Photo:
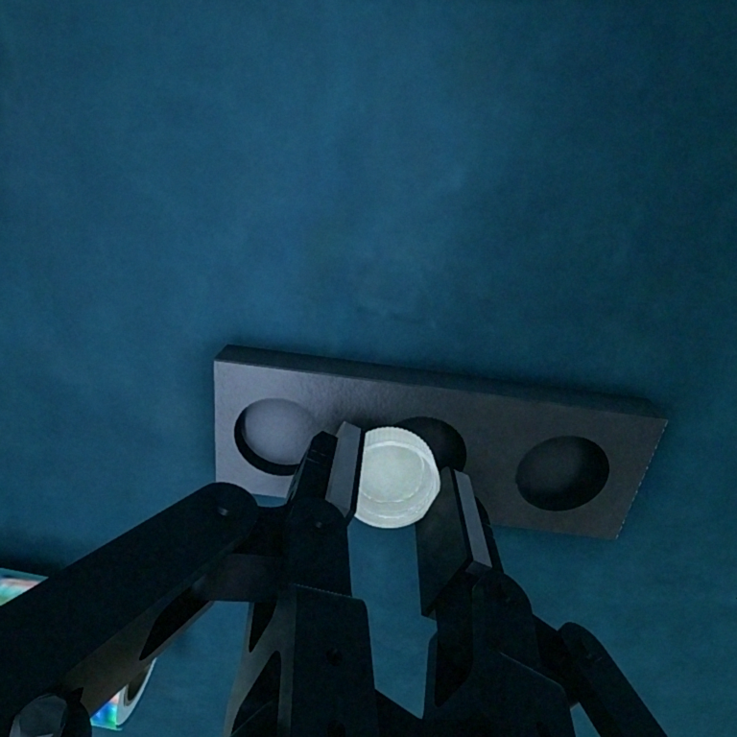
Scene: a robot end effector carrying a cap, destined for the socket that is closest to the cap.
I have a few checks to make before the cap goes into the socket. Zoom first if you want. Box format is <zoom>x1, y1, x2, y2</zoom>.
<zoom>280, 280, 570, 570</zoom>
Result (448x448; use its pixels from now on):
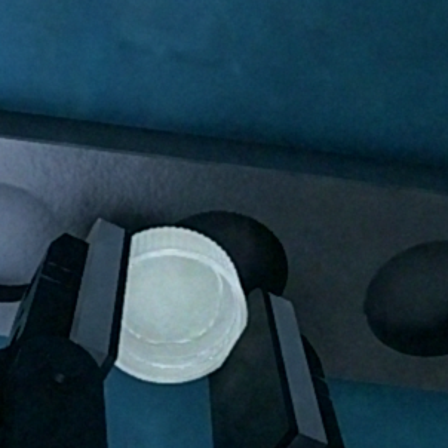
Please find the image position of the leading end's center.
(167, 288)
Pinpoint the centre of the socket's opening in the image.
(217, 272)
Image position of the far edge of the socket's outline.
(218, 330)
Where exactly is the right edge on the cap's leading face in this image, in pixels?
(238, 284)
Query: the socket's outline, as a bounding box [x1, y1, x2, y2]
[146, 211, 287, 329]
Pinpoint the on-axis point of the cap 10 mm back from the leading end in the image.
(169, 316)
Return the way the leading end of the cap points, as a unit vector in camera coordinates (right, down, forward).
[0.01, -0.33, 0.94]
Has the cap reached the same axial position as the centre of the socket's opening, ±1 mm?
no
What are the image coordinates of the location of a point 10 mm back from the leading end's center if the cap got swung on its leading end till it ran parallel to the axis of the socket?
(166, 319)
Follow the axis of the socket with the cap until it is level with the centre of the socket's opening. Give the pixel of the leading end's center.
(167, 271)
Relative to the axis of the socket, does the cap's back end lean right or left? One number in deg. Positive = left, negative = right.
-3
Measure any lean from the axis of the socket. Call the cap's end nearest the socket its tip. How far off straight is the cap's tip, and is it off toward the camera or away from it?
4°, away from the camera
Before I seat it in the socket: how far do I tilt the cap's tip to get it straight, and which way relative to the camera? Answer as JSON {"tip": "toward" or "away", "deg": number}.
{"tip": "toward", "deg": 4}
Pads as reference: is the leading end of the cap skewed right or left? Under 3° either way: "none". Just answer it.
none
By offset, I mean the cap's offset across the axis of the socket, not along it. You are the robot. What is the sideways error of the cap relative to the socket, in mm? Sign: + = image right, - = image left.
-10.5 mm
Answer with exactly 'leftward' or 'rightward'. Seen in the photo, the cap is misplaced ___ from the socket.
leftward
